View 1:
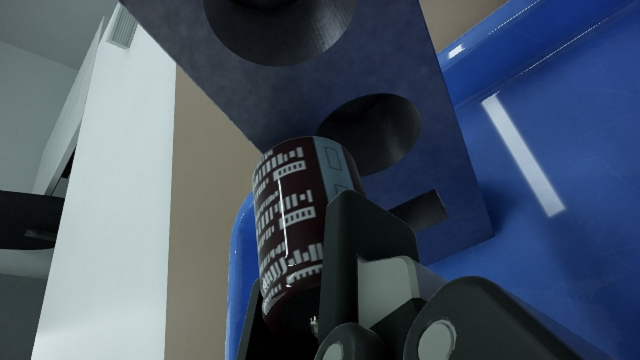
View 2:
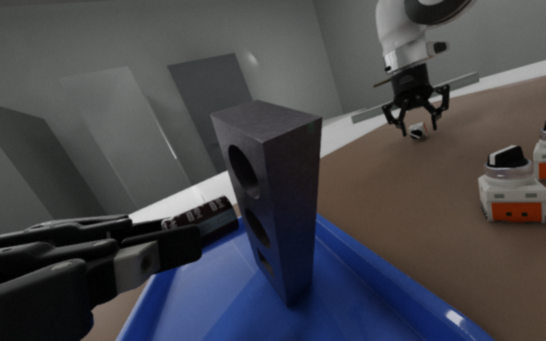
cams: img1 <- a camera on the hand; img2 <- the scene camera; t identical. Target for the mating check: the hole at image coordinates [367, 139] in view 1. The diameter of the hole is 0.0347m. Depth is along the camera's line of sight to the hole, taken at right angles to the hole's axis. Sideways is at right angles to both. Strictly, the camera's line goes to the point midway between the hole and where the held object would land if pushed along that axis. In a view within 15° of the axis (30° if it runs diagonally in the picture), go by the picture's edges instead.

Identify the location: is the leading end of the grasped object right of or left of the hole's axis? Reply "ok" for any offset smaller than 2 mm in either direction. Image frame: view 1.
Left

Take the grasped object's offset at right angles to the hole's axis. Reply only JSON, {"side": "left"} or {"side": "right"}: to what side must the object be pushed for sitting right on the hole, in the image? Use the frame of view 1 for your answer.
{"side": "right"}

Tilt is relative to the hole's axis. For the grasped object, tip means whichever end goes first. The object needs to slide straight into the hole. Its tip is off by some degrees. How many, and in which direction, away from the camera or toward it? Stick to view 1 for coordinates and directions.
5 degrees, away from the camera.
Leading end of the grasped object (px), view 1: [304, 174]
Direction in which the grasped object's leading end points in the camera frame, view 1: [-0.16, -0.70, 0.70]
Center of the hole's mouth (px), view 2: [256, 228]
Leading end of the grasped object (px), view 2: [230, 211]
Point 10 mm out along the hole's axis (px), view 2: [245, 236]
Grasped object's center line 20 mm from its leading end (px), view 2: [205, 224]
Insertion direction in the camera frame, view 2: [0.79, -0.42, 0.45]
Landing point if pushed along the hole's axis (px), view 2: [241, 205]
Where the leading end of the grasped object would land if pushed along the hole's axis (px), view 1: [297, 151]

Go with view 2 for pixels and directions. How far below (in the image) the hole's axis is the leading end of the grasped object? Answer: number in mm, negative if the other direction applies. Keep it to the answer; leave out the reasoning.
-21.2

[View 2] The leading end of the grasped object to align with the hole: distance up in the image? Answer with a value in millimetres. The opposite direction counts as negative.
-21.2
